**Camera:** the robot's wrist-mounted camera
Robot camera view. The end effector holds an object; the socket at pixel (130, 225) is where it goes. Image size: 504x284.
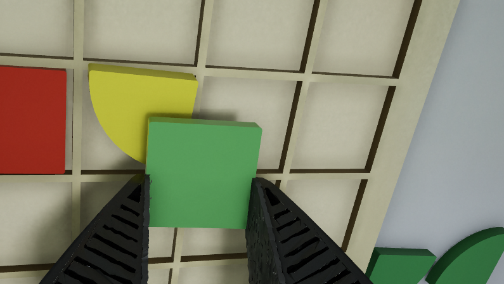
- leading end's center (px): (198, 171)
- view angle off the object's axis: 22 degrees
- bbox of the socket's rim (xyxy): [78, 180, 183, 268]
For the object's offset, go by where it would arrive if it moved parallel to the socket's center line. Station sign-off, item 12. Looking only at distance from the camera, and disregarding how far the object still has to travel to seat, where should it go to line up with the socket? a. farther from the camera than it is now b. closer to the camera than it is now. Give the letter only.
a
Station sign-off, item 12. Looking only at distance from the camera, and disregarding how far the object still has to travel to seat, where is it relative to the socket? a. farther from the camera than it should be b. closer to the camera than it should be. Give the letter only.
b
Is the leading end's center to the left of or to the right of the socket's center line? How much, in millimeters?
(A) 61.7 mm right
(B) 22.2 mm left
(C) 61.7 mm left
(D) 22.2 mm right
D
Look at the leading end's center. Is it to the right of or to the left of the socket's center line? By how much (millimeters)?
22.2 mm right
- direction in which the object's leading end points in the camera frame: [-0.13, -0.37, 0.92]
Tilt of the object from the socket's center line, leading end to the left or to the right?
right
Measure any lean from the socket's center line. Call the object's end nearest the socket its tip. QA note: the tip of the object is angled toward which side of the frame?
Right
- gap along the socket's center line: 13.3 mm
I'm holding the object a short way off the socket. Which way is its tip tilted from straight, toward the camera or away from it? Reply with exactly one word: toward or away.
away
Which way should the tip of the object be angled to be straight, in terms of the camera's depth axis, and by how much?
Toward the camera, 7°
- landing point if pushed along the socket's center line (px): (185, 150)
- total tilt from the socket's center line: 9 degrees
